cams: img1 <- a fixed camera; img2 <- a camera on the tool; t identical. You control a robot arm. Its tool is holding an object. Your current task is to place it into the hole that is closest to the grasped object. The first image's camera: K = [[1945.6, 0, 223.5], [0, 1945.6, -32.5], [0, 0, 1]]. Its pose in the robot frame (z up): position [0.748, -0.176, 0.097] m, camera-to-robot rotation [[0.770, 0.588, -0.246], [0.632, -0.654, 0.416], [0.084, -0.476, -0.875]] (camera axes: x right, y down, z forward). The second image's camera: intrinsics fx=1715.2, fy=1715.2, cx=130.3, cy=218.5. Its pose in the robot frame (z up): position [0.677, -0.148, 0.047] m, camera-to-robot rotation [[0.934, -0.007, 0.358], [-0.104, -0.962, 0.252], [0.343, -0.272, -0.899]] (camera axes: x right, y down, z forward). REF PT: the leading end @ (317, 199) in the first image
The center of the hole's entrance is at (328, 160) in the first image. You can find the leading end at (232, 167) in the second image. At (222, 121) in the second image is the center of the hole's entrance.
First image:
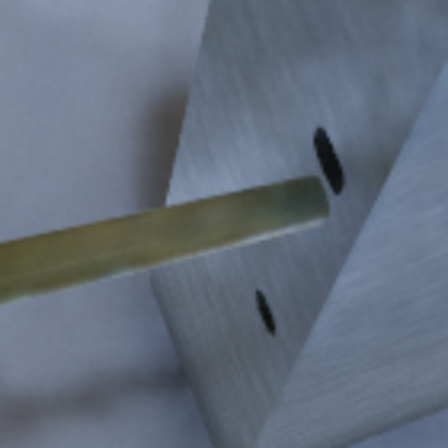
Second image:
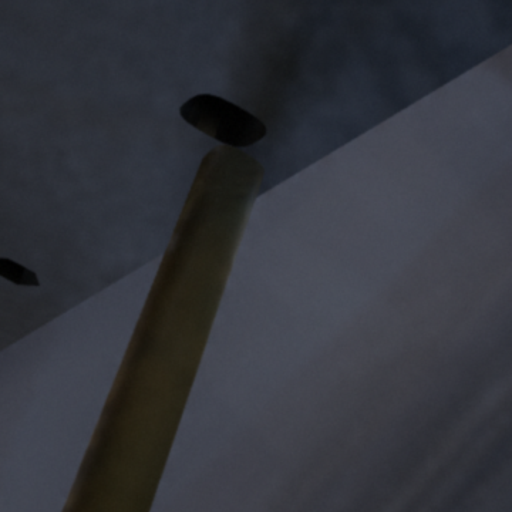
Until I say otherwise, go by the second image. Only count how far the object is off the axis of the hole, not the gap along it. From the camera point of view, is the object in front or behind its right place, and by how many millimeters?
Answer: Behind, 2.3 mm

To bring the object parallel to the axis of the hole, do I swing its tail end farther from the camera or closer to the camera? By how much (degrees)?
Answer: Farther, 12°

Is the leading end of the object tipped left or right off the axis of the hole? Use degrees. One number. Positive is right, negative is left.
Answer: -1

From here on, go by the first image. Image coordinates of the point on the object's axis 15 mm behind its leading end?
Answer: (154, 238)

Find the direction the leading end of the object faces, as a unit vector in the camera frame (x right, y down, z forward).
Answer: [0.90, -0.16, 0.41]

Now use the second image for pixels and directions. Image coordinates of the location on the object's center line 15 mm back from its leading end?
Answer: (168, 342)

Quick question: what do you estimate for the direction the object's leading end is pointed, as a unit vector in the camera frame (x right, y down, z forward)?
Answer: [0.31, -0.76, 0.58]

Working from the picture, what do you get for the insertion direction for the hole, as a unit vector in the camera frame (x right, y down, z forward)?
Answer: [0.36, -0.85, 0.39]

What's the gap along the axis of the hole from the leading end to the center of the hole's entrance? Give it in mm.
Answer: 1.8 mm

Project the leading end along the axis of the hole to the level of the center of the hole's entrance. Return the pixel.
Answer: (241, 144)

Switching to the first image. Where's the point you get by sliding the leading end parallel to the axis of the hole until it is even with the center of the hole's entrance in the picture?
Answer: (336, 192)

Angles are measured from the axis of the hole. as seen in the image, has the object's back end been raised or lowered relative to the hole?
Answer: it's been raised.

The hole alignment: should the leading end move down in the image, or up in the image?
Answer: Up
